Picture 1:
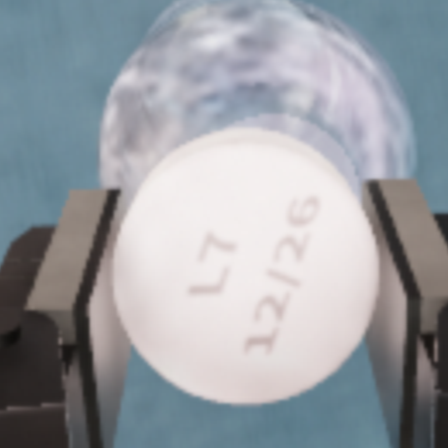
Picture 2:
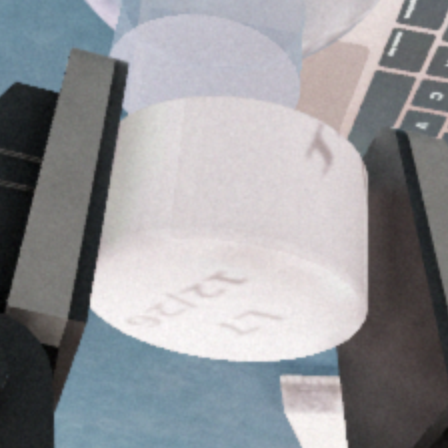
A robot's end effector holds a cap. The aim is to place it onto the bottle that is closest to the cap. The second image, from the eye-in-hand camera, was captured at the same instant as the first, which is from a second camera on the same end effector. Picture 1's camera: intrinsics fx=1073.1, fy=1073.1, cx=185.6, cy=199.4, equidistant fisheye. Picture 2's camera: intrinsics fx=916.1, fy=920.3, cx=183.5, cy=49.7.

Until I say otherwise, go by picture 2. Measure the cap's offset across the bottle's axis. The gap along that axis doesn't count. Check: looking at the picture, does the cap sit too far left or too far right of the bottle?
Too far right

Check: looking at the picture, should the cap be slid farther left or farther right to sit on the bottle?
Farther left

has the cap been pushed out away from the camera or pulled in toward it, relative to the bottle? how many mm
pulled in toward the camera, 2 mm

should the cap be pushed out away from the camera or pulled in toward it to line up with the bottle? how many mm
pushed out away from the camera, 2 mm

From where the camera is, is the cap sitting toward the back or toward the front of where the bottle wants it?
front

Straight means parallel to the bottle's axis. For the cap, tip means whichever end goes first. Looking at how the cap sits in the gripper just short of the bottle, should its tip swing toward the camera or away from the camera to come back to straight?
Its tip should swing 4° away from the camera.
